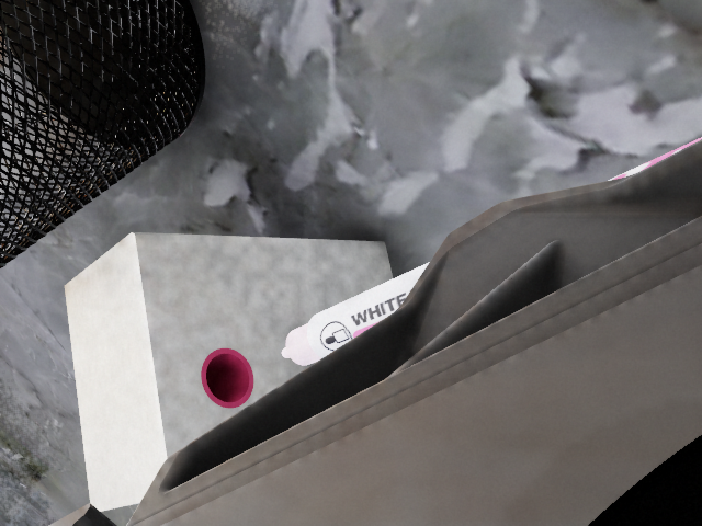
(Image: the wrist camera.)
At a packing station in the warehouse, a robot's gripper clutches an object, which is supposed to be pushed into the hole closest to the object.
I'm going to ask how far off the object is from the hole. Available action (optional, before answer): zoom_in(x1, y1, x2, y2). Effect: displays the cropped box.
zoom_in(80, 210, 380, 510)
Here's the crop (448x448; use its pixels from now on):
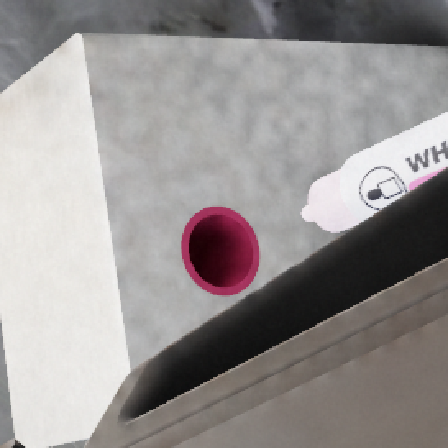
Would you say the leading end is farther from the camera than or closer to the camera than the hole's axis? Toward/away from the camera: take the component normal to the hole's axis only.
Closer
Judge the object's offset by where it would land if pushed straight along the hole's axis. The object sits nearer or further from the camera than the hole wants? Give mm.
Nearer, 1.6 mm.
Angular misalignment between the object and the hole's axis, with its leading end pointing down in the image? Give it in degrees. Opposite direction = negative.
0
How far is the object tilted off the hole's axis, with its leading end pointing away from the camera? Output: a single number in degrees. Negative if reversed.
-1
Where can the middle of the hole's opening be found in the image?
(221, 250)
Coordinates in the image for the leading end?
(304, 215)
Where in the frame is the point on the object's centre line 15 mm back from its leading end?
(371, 187)
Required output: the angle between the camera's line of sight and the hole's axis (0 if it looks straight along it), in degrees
33
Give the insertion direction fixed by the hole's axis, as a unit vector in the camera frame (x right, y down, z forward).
[-0.63, 0.32, 0.71]
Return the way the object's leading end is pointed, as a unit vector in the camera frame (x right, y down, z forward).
[-0.64, 0.33, 0.70]
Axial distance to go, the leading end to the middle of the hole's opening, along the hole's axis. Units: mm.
25.2 mm
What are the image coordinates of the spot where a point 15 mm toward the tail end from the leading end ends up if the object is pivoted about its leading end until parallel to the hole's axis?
(369, 188)
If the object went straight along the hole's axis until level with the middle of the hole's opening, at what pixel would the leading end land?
(212, 253)
